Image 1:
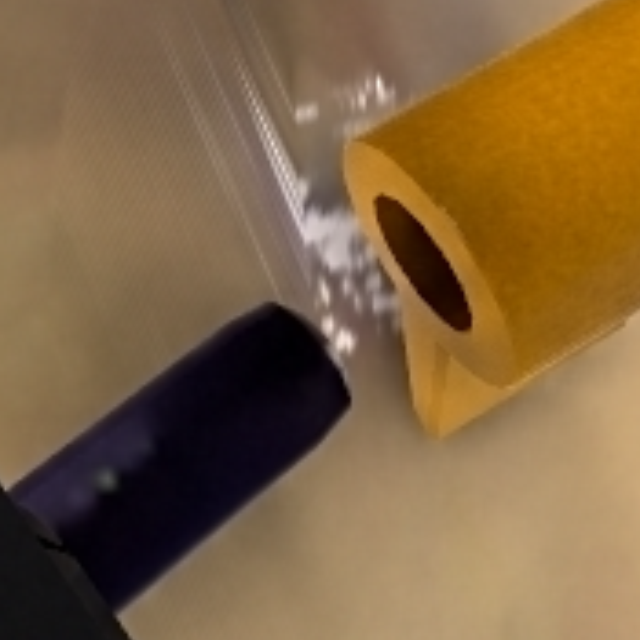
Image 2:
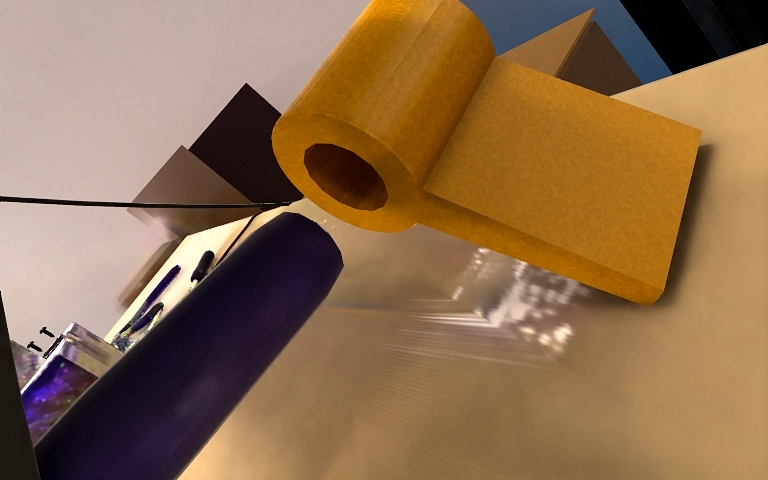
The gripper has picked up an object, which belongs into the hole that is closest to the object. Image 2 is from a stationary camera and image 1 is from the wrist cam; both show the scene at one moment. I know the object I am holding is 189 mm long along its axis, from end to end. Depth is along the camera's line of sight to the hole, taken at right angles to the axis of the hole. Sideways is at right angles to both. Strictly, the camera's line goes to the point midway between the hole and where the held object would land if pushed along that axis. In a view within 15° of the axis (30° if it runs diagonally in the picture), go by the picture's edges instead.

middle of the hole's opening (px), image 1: (420, 262)
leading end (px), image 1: (319, 345)
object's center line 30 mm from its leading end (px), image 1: (158, 469)
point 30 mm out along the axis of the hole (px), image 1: (252, 360)
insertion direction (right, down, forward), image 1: [0.87, -0.48, 0.10]
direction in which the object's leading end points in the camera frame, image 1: [0.81, -0.53, 0.27]
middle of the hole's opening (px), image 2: (345, 178)
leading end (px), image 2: (314, 238)
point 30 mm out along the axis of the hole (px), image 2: (284, 272)
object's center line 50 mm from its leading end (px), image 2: (153, 415)
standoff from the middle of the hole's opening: 20.0 mm
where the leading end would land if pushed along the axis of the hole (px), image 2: (353, 176)
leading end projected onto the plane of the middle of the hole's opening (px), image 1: (429, 280)
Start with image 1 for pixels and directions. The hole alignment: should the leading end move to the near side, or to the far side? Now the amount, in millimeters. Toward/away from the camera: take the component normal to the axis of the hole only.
near side, 1.4 mm
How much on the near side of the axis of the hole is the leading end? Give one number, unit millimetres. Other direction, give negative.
-1.4
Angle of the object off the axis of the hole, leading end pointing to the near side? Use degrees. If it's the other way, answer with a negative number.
-8.4
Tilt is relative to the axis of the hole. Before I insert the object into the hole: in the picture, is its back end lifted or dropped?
Dropped
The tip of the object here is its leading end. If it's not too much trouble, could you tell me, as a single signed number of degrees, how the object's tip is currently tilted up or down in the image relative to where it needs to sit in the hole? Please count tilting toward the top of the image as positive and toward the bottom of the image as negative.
+6.5°
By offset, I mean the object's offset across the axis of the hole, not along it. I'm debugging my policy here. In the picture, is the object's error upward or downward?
Downward
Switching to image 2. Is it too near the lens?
Yes
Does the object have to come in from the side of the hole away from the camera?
No
